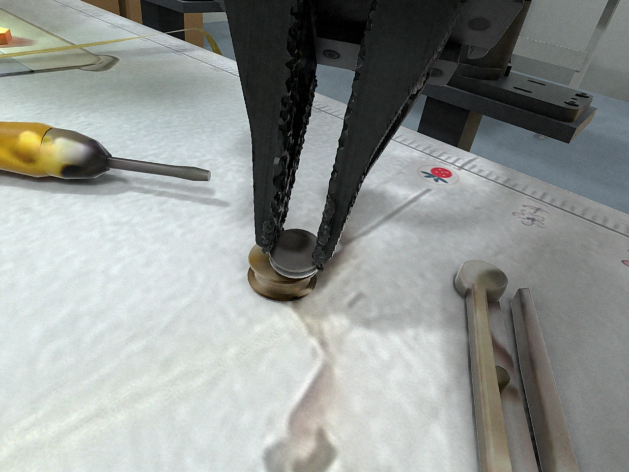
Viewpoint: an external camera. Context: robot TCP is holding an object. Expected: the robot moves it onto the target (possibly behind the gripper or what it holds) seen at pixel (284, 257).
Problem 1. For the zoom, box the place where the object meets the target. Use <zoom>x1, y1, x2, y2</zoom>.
<zoom>220, 190, 370, 340</zoom>
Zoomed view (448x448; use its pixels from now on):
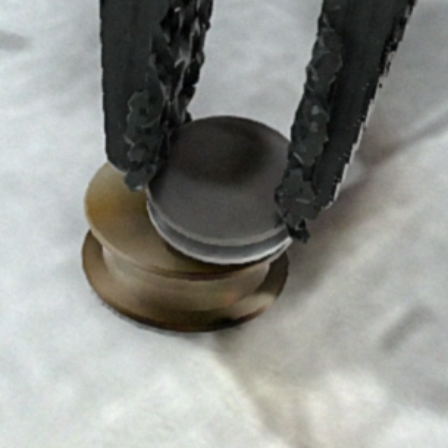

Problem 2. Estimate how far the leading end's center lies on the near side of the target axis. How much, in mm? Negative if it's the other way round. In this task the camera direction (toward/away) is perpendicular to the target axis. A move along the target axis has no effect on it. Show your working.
Leading end at (226, 199), target at (192, 202)
Gap along the axis ≈ 3.6 mm
Pushed straight on, it lands at (222, 225)
Its miss has a component of 18.7 px to the near side
Scale that way ≈ 5.75 px/mm
Offset = 18.7 / 5.75 = 3.3 mm
Final answer: 3.3

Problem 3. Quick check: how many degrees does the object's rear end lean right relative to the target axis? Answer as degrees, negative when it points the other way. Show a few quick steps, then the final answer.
Leading end at (226, 199)
10 mm back along its center line: (230, 139)
If it were straight, that would be at (235, 123)
The difference has a component of 3.7 px left
At about 9.85 px/mm, that's 3.7 / 9.85 = 0.4 mm
Its rear end leans asin(0.4 / 10) = 2° that way, so its leading end points right
Final answer: -2

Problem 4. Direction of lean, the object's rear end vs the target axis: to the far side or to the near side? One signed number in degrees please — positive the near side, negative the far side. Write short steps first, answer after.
If it were straight, the object would be seen about 52° from end-on
It's seen about 38° from end-on
Its rear end leans 52 - 38 = 14° to the near side, so its leading end points to the far side
Final answer: 14
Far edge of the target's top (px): (201, 140)
